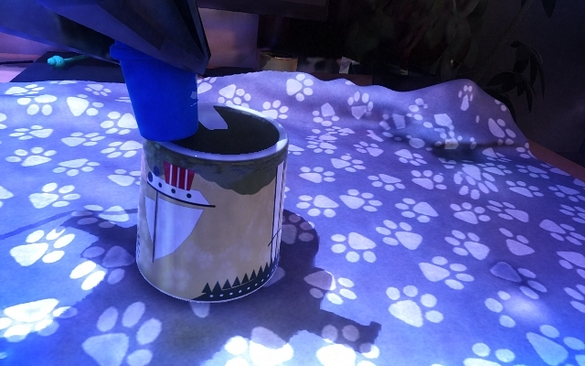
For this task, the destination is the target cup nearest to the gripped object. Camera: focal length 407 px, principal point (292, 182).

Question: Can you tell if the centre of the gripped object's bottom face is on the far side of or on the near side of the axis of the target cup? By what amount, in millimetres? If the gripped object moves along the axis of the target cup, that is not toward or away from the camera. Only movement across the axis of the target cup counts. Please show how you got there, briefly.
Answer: Bottom at (170, 132), target cup at (218, 128)
Gap along the axis ≈ 4.5 mm
Pushed straight on, it lands at (170, 141)
Its miss has a component of 15.1 px to the near side
Scale that way ≈ 0.76 px/mm
Offset = 15.1 / 0.76 = 19.9 mm
Final answer: 19.9 mm to the near side
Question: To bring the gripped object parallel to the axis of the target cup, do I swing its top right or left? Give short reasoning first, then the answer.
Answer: Bottom at (170, 132)
30 mm back along its center line: (160, 68)
If it were straight, that would be at (169, 69)
The difference has a component of 9.4 px left
At about 2.36 px/mm, that's 9.4 / 2.36 = 4.0 mm
Its top leans asin(4.0 / 30) = 8° that way, so its bottom points right
Final answer: right
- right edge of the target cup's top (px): (287, 131)
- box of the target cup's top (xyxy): [143, 104, 288, 159]
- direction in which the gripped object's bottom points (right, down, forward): [0.01, 0.89, 0.45]
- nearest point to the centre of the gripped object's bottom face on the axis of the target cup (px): (218, 120)
